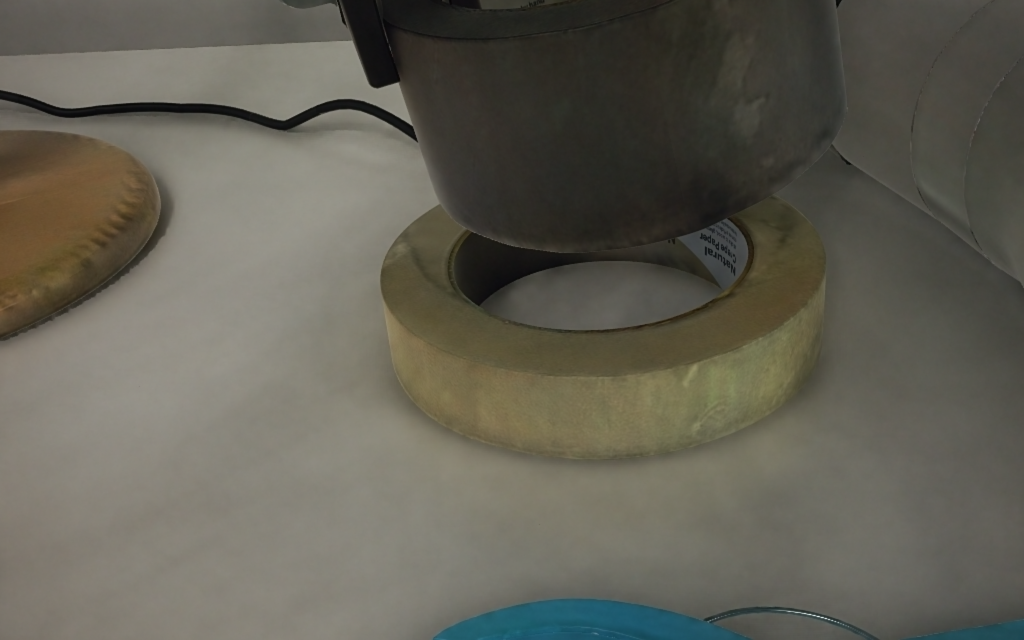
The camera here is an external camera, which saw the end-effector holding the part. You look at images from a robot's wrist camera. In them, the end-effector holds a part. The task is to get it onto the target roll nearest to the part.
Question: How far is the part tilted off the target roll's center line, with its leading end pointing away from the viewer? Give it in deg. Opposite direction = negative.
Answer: 4
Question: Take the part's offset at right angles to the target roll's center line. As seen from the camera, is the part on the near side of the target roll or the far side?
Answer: near
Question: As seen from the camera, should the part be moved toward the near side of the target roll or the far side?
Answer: far
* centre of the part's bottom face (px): (634, 136)
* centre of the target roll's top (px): (598, 251)
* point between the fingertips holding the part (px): (419, 40)
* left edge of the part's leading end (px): (434, 178)
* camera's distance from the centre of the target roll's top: 32.1 cm
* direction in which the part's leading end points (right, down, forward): [0.25, 0.79, 0.55]
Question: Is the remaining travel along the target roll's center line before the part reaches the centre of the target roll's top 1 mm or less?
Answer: no
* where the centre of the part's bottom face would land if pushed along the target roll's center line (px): (638, 256)
